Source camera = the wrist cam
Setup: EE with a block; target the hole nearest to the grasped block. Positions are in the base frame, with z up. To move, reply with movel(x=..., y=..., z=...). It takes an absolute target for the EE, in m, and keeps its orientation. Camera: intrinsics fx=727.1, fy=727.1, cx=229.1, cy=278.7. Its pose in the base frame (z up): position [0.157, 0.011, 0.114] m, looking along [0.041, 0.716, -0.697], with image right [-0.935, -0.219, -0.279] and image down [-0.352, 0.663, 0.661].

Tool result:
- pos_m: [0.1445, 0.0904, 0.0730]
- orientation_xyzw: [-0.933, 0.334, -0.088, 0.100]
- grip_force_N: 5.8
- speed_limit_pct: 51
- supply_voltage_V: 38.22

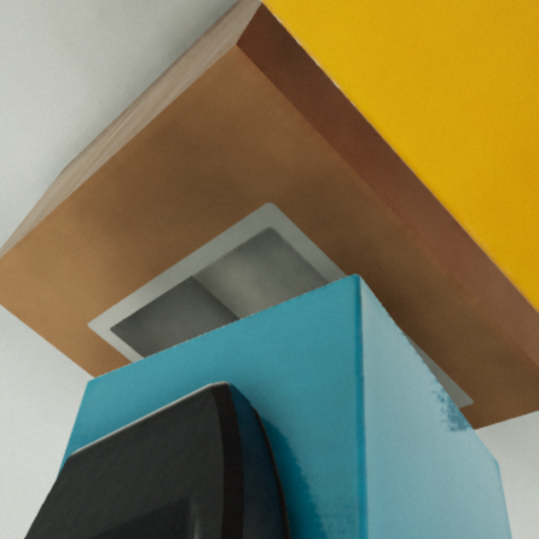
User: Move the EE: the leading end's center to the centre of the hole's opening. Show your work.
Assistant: Now at [0.1445, 0.0904, 0.0730]
Move by [0.0048, 0.0146, -0.0197]
x: 0.1445 + 0.0048 = 0.1493
y: 0.0904 + 0.0146 = 0.1050
z: 0.0730 - 0.0197 = 0.0533
Answer: movel(x=0.1493, y=0.1050, z=0.0533)

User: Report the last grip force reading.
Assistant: 5.8 N
